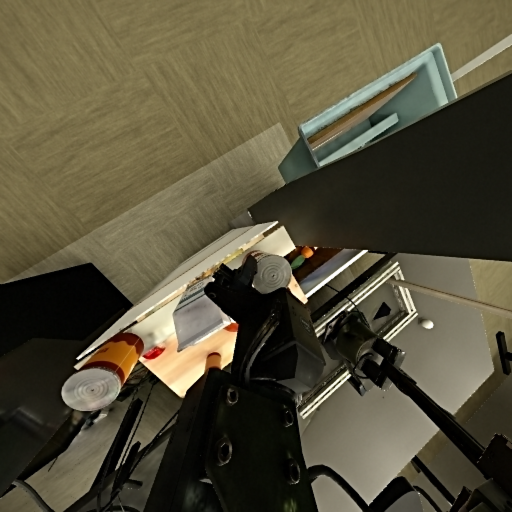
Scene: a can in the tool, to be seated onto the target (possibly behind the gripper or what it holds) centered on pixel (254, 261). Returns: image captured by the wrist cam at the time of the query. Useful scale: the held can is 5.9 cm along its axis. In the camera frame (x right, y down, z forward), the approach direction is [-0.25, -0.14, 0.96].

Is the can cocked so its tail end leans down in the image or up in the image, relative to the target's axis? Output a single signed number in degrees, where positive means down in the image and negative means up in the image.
-1

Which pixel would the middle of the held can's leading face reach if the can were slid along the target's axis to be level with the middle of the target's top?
[254, 263]

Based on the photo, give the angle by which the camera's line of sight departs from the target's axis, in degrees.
17 degrees

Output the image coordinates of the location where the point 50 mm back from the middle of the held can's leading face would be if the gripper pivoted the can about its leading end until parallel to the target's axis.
[268, 274]

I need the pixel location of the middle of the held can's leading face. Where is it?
[256, 265]

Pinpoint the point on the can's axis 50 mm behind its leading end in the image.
[269, 273]

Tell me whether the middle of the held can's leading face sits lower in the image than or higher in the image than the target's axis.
Lower

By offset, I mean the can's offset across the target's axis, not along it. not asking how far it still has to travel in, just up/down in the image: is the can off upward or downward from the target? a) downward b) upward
a

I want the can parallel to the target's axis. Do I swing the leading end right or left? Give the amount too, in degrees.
Right, 1 degree

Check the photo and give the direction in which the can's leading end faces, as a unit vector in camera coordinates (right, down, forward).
[-0.26, -0.12, 0.96]
